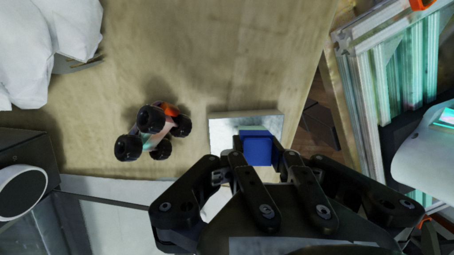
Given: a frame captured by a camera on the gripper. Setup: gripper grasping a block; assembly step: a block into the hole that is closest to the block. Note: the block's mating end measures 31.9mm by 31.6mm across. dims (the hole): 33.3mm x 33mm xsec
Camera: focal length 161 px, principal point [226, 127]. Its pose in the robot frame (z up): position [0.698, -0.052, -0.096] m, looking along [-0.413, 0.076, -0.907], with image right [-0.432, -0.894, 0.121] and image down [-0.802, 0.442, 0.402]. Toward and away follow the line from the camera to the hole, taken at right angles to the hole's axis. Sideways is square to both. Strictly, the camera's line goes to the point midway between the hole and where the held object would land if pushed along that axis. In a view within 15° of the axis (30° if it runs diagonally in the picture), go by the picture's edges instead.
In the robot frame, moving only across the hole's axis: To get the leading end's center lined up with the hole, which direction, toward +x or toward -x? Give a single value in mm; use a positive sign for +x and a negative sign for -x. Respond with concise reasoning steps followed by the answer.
Move to the right ≈ -5.0 mm, along [0.02, -1.00, 0.00]
Move further from the camera ≈ 0.0 mm, along [-1.00, -0.02, 0.00]
x: -5.0 × 0.02 + 0.0 × -1.0 = -0.1 mm
=> -0.1

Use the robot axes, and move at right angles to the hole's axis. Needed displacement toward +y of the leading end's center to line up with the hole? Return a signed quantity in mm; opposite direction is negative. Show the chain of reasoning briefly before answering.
Move to the right ≈ -5.0 mm, along [0.02, -1.00, 0.00]
Move further from the camera ≈ 0.0 mm, along [-1.00, -0.02, 0.00]
y: -5.0 × -1.0 + 0.0 × -0.02 = 5.0 mm
=> 5.0

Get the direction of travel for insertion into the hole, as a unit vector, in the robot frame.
[0.00, 0.00, -1.00]

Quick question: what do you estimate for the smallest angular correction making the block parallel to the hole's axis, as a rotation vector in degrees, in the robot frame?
[1, -12, 0]

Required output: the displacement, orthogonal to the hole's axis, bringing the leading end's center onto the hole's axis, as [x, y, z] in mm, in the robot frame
[-0.2, 5.0, 0.0]

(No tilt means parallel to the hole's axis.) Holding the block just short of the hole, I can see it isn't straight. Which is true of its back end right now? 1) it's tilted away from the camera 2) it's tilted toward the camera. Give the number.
2

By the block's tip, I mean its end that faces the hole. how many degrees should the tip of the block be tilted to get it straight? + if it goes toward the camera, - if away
+12°

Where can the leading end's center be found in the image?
[250, 138]

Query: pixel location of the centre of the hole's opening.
[245, 137]

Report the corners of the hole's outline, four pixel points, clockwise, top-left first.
[232, 126], [259, 124], [257, 147], [232, 149]

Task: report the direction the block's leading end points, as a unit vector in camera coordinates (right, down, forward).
[-0.01, -0.23, 0.97]

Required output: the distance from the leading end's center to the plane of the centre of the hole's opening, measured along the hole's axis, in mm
7.5 mm

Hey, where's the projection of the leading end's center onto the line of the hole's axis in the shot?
[246, 140]

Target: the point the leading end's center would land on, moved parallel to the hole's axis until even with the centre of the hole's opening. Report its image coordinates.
[248, 135]
